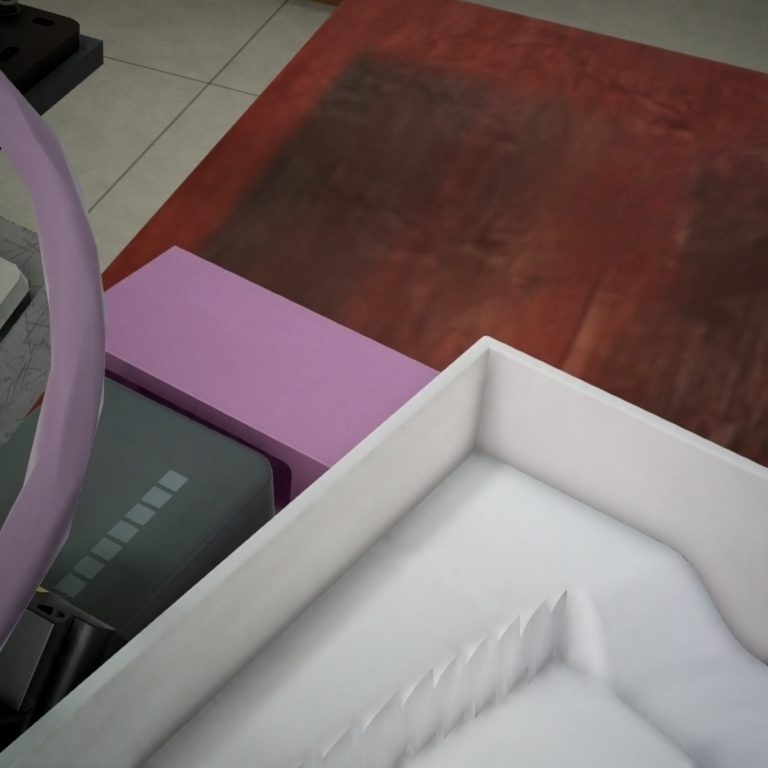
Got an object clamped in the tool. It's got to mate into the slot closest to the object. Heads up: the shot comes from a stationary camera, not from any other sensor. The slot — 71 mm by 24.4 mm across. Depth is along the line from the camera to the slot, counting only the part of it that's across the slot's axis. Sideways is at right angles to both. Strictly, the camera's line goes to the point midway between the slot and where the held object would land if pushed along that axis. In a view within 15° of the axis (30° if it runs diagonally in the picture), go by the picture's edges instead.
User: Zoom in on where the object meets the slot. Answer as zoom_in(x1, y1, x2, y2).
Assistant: zoom_in(80, 220, 440, 580)
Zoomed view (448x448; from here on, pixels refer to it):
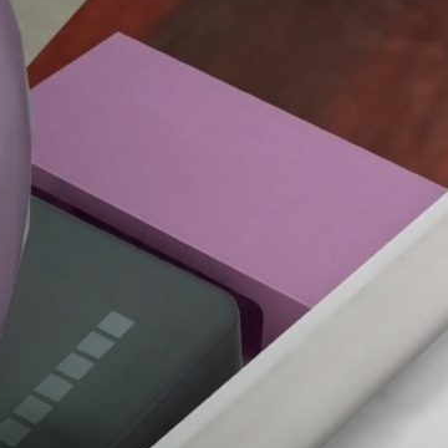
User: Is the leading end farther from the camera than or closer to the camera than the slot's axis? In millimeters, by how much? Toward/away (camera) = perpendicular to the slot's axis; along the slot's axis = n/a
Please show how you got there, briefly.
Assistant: Leading end at (130, 272), slot at (135, 279)
Gap along the axis ≈ 1.7 mm
Pushed straight in, it lands at (135, 269)
Its miss has a component of 7.0 px closer to the camera
Scale that way ≈ 2.66 px/mm
Offset = 7.0 / 2.66 = 2.6 mm
Final answer: Closer, 2.6 mm
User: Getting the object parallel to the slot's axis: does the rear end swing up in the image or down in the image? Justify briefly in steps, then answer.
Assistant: Leading end at (130, 272)
30 mm back along its center line: (44, 355)
If it were straight, that would be at (42, 342)
The difference has a component of 11.4 px down in the image
At about 4.64 px/mm, that's 11.4 / 4.64 = 2.5 mm
Its rear end leans asin(2.5 / 30) = 5° that way, so its leading end points up in the image
Final answer: Up
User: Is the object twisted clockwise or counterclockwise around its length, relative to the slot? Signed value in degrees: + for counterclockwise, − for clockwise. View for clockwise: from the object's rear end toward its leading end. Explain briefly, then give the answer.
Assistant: Across its leading end, its midline runs from (24, 219) to (242, 328)
Matched to the slot, that would run from (24, 217) to (242, 330)
So it's rolled about 1° counterclockwise
Final answer: 1
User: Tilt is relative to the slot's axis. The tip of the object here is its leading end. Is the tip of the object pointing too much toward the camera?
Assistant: Yes
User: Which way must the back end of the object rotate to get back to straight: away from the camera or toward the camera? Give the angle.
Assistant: Toward the camera, 5°
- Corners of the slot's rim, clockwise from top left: (14, 174), (264, 305), (258, 387), (16, 256)
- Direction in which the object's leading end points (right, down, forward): [0.55, -0.57, 0.61]
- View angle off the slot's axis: 53°
